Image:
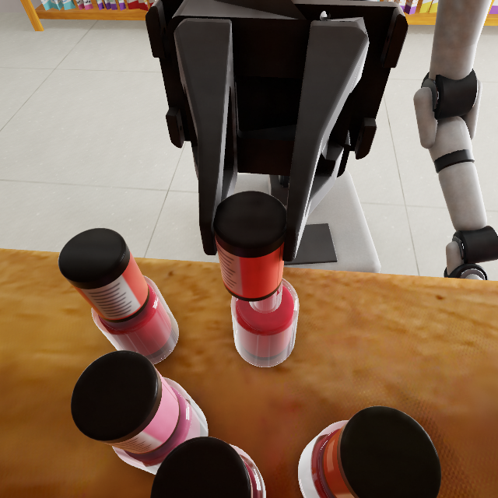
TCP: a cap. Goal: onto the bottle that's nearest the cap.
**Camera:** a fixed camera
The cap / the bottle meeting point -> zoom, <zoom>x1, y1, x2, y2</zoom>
<zoom>210, 210, 330, 330</zoom>
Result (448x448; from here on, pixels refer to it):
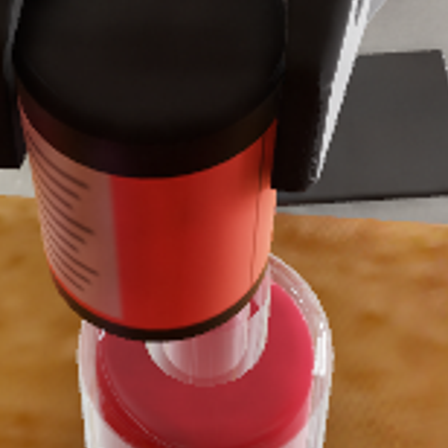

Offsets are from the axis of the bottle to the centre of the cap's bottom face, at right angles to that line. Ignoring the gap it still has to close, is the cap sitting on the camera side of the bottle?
No

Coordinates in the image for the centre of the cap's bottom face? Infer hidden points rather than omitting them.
[157, 242]

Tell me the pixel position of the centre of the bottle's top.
[205, 275]

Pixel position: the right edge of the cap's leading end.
[269, 241]

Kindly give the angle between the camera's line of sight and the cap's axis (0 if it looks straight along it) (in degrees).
32

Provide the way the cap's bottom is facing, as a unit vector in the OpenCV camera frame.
[0.02, 0.60, 0.80]

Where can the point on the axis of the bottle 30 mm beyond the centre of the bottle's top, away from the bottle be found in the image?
[207, 86]

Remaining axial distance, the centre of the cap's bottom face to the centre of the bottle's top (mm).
5 mm

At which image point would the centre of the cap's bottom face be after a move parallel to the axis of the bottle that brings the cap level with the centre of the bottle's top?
[158, 270]

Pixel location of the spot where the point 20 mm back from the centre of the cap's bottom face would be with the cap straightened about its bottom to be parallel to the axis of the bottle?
[152, 117]
